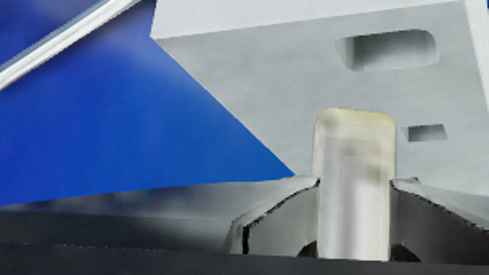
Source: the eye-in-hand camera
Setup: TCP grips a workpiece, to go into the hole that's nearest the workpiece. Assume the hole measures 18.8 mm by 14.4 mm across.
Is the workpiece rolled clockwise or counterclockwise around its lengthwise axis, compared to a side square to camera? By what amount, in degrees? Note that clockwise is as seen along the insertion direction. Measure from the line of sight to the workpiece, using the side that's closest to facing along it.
10° clockwise
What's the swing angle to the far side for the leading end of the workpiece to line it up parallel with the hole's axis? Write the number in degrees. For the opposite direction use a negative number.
4
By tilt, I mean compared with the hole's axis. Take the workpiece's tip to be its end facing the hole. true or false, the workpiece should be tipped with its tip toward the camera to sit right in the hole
false
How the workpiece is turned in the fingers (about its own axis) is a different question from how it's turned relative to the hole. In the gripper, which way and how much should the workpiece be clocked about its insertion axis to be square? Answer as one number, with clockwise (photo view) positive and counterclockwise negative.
-9°
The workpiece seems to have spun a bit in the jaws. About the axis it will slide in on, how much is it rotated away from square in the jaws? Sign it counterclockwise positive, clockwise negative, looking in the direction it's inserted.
-9°
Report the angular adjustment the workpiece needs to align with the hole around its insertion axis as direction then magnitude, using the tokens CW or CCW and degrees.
CCW 26
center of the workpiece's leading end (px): (354, 115)
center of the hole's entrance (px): (387, 52)
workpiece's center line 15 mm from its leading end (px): (351, 196)
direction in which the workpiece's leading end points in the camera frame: [0.05, -0.91, 0.42]
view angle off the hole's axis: 61°
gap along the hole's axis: 12.4 mm
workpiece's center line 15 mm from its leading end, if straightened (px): (352, 195)
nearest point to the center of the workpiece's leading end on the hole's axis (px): (387, 112)
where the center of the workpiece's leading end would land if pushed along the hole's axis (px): (356, 55)
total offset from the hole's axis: 6.2 mm
